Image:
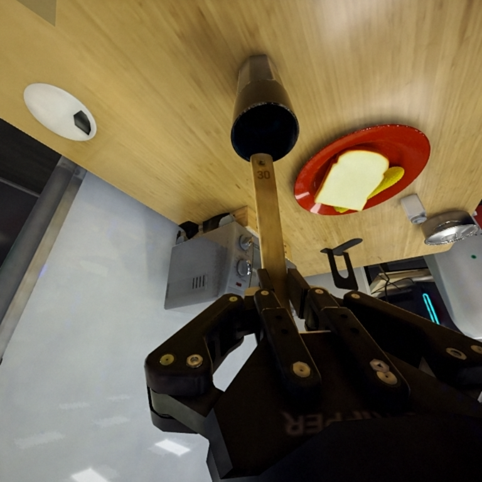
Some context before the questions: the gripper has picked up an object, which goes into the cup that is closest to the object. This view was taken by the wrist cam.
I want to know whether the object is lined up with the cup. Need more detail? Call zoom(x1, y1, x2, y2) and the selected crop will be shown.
zoom(150, 50, 330, 230)
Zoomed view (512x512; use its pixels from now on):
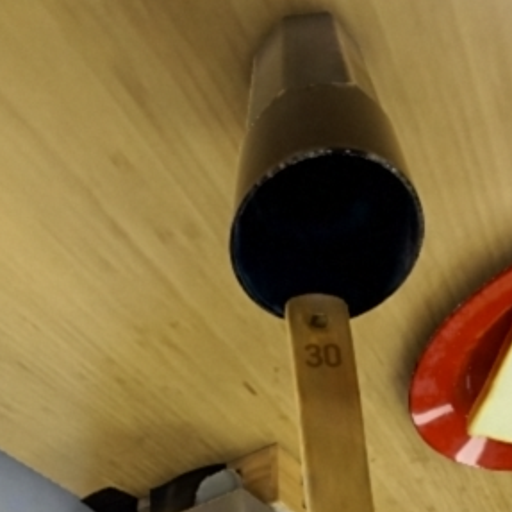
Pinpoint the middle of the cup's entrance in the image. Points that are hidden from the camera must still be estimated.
(325, 249)
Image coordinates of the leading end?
(313, 301)
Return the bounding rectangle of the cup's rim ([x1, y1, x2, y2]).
[233, 154, 419, 322]
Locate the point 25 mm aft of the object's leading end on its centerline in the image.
(318, 347)
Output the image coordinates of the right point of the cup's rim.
(420, 234)
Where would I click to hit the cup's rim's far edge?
(331, 321)
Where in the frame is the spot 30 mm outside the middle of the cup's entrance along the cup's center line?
(331, 302)
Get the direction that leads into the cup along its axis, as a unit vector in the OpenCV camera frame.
[-0.02, -0.89, 0.46]
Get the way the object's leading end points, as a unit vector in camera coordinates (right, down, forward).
[-0.04, -0.89, 0.46]
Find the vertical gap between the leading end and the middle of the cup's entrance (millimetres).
17
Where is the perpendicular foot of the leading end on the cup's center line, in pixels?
(328, 278)
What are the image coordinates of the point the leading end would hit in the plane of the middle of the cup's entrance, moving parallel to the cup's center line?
(311, 272)
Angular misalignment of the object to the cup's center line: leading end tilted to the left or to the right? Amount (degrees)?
1 deg left
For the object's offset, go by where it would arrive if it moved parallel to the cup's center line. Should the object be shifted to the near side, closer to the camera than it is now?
Yes
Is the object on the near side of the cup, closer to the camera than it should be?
No
